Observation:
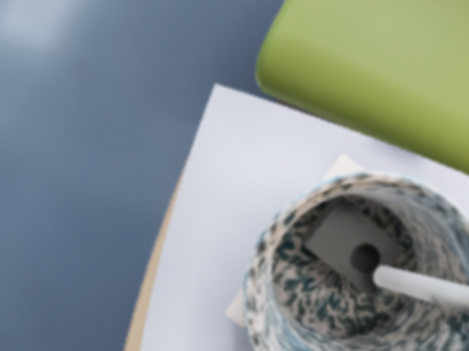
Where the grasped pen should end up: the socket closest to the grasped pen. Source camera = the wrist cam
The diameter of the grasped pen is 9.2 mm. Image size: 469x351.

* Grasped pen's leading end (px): [379, 275]
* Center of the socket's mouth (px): [365, 258]
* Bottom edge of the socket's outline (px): [365, 273]
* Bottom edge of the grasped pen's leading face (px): [379, 284]
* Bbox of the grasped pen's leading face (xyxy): [371, 265, 387, 284]
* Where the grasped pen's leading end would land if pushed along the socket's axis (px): [376, 272]
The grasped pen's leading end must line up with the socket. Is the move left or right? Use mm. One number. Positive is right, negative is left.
-5
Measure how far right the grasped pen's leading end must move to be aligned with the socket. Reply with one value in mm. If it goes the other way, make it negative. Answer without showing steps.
-5
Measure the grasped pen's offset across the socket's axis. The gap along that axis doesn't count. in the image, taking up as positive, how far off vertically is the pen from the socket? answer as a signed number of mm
-7 mm
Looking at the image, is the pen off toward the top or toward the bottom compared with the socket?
It's off toward the bottom of the image.
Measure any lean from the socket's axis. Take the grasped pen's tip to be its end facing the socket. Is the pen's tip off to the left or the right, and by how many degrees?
The left, 22°
